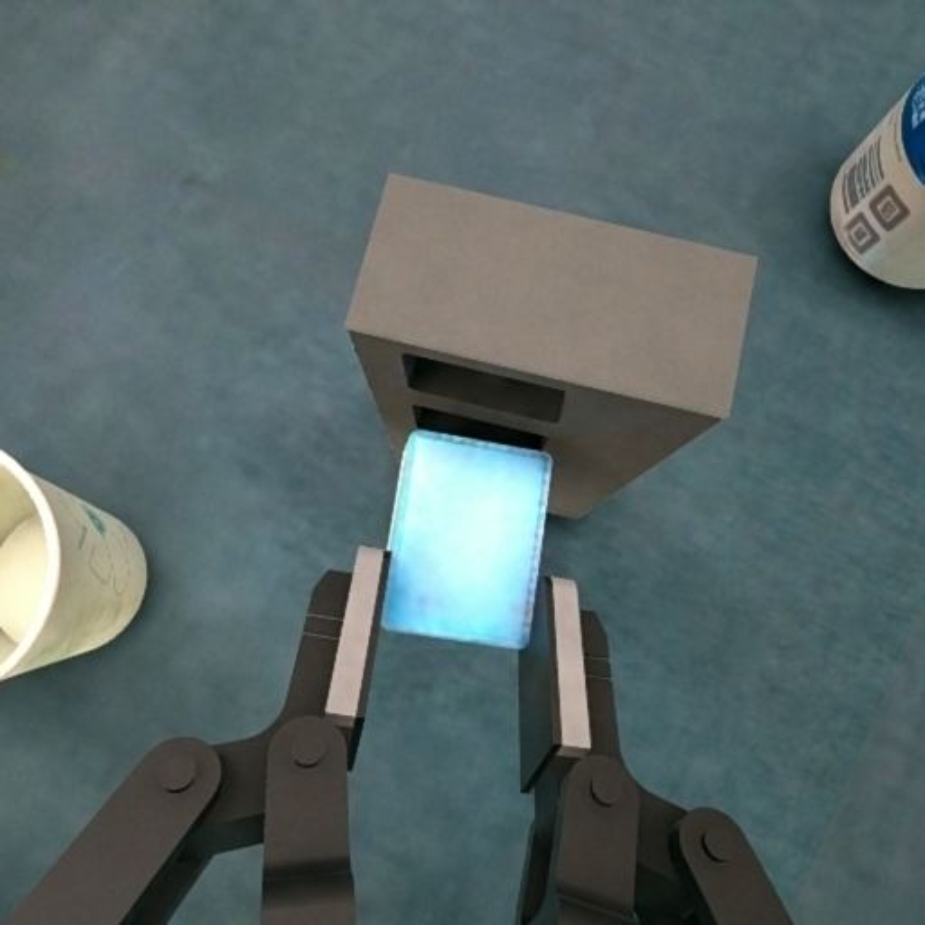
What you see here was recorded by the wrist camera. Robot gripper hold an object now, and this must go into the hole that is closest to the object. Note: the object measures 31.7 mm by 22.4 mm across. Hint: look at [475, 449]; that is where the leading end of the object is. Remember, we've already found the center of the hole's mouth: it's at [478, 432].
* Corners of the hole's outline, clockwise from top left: [411, 403], [549, 437], [538, 457], [416, 427]
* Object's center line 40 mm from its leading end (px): [449, 625]
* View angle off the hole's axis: 76.6°
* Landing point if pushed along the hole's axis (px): [481, 424]
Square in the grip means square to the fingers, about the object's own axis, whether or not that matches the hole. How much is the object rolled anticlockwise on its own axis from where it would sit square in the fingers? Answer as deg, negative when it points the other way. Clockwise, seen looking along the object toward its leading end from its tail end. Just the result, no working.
-0.7
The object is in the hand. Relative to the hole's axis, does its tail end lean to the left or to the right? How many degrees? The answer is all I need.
Right, 5.2°
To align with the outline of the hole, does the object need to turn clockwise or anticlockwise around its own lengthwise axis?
Anticlockwise
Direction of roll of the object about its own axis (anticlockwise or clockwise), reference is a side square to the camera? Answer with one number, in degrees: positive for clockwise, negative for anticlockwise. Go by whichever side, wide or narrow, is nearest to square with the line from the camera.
7.9
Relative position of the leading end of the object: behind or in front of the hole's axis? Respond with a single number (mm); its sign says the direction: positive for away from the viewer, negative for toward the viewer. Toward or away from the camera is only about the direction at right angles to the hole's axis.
-8.4
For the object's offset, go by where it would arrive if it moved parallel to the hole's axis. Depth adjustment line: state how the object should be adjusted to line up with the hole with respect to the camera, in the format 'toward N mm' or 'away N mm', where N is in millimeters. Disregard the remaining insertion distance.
away 8.4 mm
